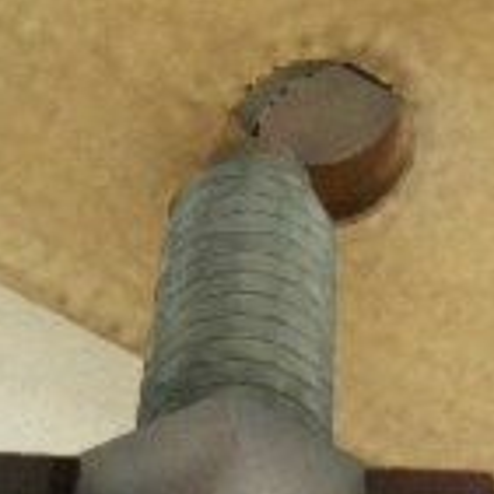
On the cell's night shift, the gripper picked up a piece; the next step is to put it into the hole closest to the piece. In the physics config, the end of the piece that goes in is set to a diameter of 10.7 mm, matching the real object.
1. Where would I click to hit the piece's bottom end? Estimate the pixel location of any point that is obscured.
(254, 182)
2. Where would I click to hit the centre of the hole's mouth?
(320, 145)
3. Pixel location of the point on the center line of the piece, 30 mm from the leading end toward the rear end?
(234, 431)
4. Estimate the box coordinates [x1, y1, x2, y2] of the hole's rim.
[228, 61, 411, 226]
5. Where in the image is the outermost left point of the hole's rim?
(228, 151)
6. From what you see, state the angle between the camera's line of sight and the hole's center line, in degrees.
26.6°
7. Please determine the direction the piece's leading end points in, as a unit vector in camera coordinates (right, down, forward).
[-0.04, -0.54, 0.84]
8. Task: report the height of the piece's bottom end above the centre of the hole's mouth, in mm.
2.6 mm
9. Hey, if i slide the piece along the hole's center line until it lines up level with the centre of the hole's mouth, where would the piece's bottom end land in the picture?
(253, 164)
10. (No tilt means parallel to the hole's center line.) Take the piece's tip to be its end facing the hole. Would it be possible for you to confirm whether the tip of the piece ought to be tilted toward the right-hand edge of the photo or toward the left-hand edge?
It ought to be tilted toward the left-hand edge.
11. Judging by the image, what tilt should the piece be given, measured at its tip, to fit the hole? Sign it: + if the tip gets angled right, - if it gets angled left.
-3.2°
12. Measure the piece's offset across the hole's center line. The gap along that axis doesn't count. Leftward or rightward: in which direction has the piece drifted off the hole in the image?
Leftward
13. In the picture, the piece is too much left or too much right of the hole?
Too much left
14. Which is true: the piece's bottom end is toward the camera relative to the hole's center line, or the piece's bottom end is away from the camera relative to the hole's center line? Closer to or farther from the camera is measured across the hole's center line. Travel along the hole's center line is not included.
away
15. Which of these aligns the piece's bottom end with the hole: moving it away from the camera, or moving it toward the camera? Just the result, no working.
toward
